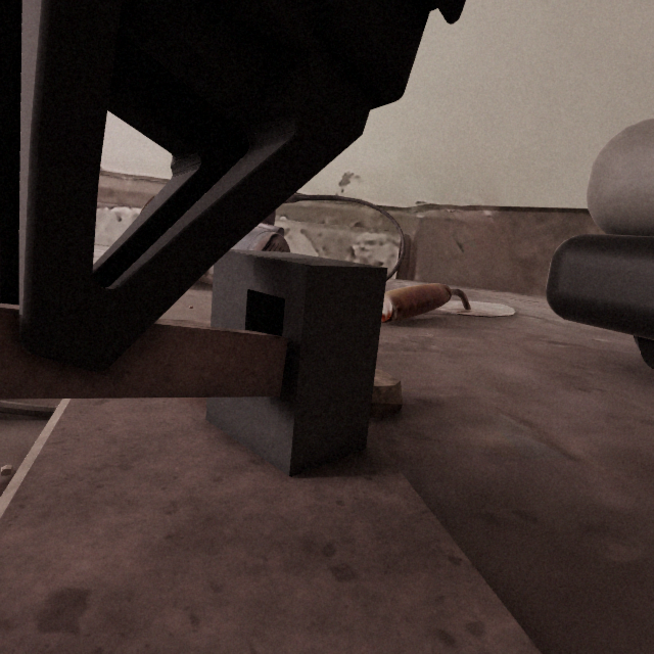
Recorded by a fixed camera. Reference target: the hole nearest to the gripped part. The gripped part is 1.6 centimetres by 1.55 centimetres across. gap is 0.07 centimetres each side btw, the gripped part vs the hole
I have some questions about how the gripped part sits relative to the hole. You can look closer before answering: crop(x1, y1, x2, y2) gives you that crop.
crop(90, 230, 380, 520)
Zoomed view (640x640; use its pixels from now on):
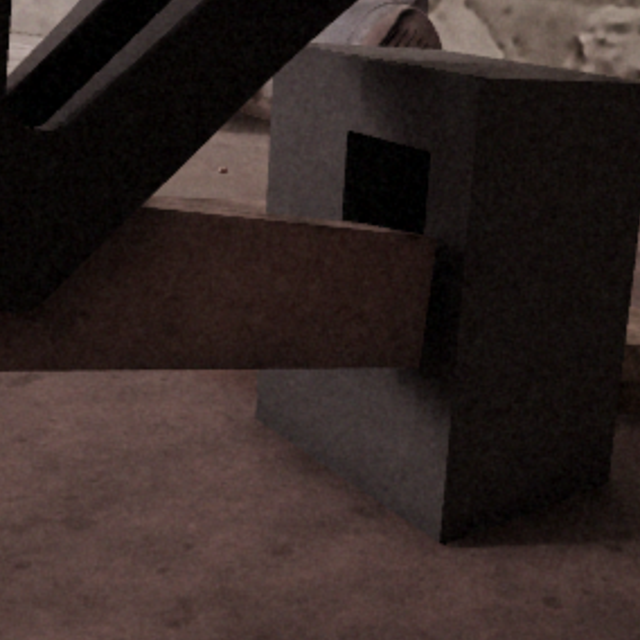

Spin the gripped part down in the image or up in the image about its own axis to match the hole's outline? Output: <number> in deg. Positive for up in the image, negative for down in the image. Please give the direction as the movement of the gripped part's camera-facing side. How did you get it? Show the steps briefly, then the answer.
Across its leading end, its midline runs from (381, 355) to (399, 230)
Matched to the hole, that would run from (378, 353) to (403, 231)
So it's rolled about 6° up in the image
Answer: -6

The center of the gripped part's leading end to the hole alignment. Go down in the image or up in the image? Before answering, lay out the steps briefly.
Leading end at (390, 292), hole at (382, 206)
Gap along the axis ≈ 2.3 mm
Pushed straight in, it lands at (405, 290)
Its miss has a component of 86.0 px down in the image
Scale that way ≈ 7.98 px/mm
Offset = 86.0 / 7.98 = 10.8 mm
Answer: Up

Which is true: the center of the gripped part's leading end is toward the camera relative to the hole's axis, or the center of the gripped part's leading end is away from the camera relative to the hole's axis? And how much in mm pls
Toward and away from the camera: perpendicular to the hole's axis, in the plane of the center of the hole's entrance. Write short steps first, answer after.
Leading end at (390, 292), hole at (382, 206)
Gap along the axis ≈ 2.3 mm
Pushed straight in, it lands at (405, 290)
Its miss has a component of 14.0 px toward the camera
Scale that way ≈ 4.78 px/mm
Offset = 14.0 / 4.78 = 2.9 mm
Answer: 2.9 mm toward

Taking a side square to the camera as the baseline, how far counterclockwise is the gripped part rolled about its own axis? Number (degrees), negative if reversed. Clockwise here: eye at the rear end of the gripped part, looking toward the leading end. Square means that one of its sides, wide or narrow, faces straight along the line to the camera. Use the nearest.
-7

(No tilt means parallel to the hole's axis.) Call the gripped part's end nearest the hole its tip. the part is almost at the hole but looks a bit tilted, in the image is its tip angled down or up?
its tip is angled down.

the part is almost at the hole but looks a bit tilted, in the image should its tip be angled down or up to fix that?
its tip should be angled up.
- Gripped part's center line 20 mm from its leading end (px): (245, 284)
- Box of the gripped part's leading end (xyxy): [344, 222, 441, 368]
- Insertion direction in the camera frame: [0.72, -0.07, 0.69]
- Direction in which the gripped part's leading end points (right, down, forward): [0.71, 0.10, 0.70]
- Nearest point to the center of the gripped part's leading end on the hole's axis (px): (367, 207)
